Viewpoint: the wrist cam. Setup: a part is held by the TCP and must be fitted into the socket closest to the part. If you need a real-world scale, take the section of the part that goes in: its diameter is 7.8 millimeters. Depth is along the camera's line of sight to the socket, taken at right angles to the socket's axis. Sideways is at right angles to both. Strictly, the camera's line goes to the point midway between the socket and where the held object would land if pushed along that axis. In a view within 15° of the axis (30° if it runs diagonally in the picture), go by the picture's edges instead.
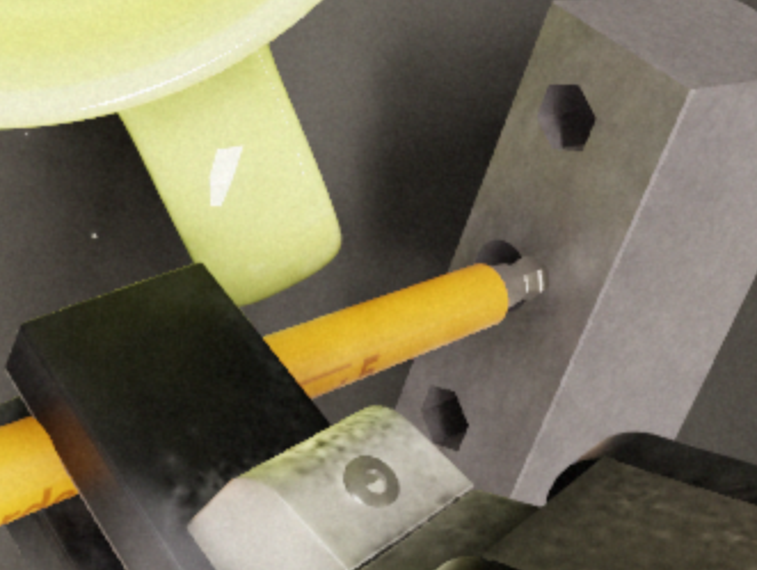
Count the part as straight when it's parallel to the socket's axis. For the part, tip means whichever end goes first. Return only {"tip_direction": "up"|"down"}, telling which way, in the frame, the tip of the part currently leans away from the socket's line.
{"tip_direction": "up"}
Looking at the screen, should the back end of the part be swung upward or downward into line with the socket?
upward
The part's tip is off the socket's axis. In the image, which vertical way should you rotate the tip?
Down
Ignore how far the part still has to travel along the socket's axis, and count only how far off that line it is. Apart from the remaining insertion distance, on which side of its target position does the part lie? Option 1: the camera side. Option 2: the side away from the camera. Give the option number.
1
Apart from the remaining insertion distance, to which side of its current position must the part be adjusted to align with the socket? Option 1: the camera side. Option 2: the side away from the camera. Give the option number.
2
